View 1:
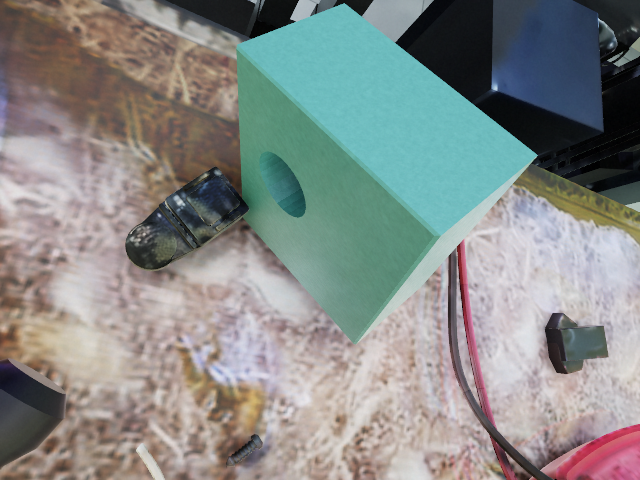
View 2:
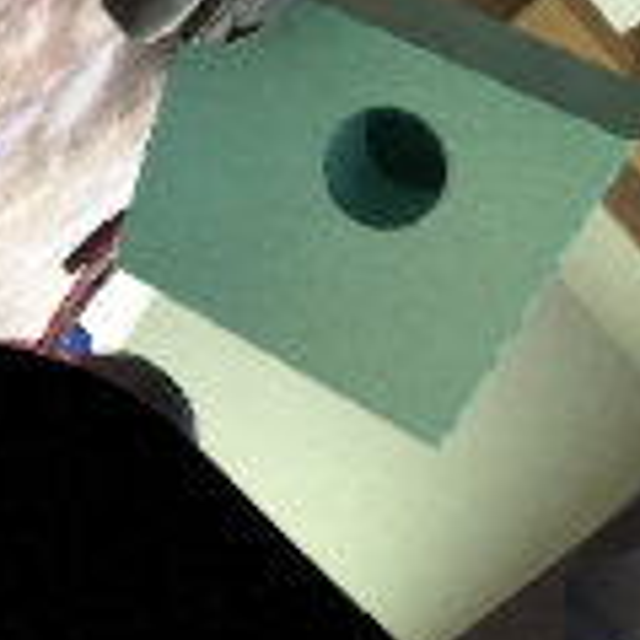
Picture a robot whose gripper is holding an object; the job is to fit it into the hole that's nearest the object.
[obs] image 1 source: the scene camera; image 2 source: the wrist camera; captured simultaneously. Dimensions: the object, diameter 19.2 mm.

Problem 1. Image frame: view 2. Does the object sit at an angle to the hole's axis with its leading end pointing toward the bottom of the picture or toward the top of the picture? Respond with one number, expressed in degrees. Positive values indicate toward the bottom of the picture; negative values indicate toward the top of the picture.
-18

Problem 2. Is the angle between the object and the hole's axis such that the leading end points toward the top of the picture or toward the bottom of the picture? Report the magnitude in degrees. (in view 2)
up, 18°

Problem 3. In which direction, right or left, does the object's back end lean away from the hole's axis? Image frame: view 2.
left

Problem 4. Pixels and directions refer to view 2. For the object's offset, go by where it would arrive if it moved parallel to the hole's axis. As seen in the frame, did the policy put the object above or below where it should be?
Below

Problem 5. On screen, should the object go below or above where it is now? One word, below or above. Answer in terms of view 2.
above

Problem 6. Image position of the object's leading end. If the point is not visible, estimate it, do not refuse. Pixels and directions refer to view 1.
[37, 376]

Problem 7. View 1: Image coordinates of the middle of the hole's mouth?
[281, 185]

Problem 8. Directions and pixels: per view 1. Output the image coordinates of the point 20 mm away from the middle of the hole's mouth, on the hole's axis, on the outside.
[221, 221]

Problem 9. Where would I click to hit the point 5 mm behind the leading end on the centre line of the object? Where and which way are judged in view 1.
[17, 398]

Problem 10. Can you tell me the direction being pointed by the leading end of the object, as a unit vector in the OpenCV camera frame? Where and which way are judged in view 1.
[0.49, -0.74, 0.45]

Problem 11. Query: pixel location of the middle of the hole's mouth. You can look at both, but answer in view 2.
[383, 169]

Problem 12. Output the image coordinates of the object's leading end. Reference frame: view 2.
[148, 396]

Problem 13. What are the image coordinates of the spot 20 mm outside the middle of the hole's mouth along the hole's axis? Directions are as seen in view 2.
[342, 206]

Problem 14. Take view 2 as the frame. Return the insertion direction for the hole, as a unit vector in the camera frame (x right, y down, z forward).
[0.50, -0.43, 0.75]

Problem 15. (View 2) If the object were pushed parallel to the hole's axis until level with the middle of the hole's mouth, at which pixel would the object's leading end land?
[353, 207]

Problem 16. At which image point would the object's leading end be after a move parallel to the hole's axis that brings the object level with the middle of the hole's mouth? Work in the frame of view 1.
[299, 209]
